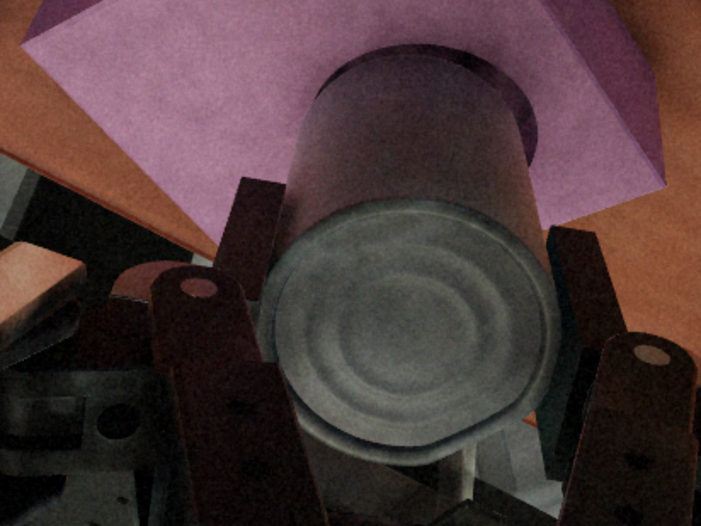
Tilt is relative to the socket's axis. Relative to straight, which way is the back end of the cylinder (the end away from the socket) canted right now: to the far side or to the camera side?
Camera side

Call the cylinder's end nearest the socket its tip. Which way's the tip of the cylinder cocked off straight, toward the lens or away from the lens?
Away

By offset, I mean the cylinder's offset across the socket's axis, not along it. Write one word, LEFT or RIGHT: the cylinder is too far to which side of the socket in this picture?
LEFT

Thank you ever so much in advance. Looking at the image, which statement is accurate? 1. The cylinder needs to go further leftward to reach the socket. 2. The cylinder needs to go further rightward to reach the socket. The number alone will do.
2

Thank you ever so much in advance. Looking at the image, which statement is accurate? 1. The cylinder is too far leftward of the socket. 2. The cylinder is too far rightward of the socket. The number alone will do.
1

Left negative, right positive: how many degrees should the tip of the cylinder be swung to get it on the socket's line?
3°

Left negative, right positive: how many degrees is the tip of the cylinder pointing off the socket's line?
-3°
